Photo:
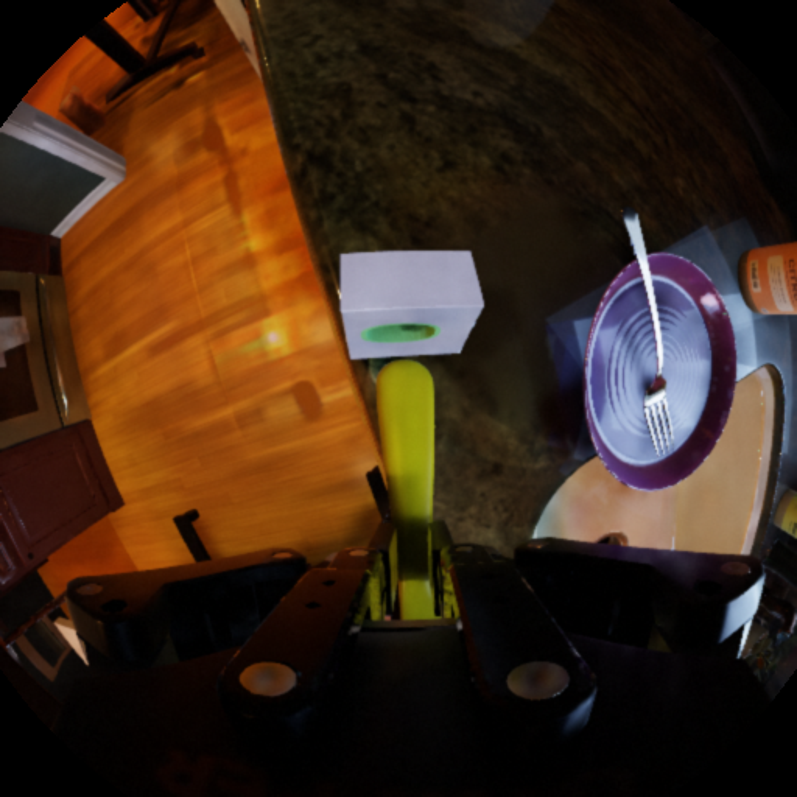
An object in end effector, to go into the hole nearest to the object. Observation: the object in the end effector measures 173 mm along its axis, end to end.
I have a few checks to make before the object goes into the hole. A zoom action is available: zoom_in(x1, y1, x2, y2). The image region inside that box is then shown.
zoom_in(240, 270, 560, 590)
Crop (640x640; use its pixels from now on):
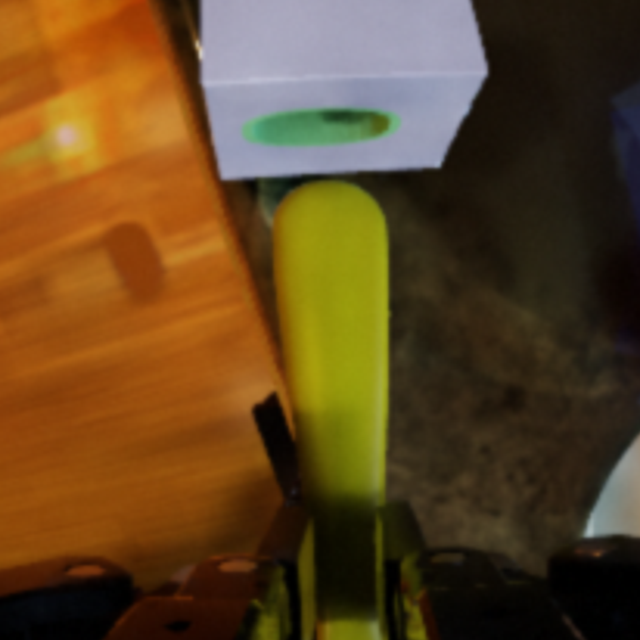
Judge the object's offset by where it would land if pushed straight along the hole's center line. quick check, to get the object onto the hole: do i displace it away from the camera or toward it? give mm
toward the camera, 3 mm
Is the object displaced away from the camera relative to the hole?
Yes
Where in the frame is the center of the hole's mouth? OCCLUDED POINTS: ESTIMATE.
[321, 127]
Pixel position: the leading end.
[326, 181]
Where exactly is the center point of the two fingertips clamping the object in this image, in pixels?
[346, 554]
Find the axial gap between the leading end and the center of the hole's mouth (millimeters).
11 mm
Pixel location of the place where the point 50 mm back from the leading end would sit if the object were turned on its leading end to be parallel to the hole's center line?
[350, 427]
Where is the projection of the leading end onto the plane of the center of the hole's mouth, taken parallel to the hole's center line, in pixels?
[321, 134]
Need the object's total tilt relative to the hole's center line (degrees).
2.6°
